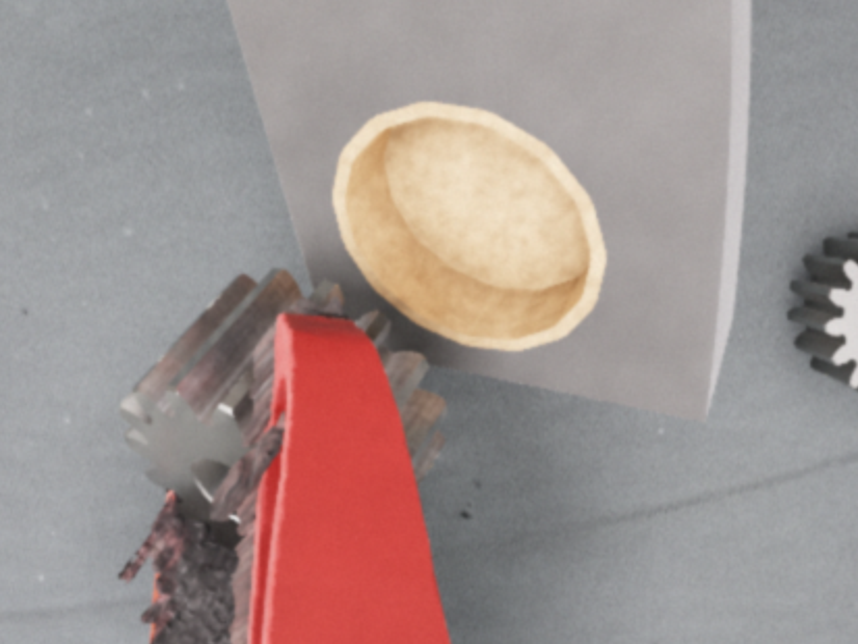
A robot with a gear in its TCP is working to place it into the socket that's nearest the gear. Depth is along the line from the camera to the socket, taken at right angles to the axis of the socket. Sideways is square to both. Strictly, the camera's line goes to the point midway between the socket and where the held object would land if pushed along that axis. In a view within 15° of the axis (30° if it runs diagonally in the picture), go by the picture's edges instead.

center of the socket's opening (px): (462, 236)
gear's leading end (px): (327, 375)
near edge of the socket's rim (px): (528, 149)
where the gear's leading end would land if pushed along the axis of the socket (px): (407, 268)
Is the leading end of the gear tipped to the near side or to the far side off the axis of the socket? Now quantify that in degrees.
near side, 2 deg
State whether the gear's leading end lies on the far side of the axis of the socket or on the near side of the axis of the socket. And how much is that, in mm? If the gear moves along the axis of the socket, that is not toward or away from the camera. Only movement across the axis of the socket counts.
far side, 14 mm
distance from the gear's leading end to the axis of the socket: 15 mm
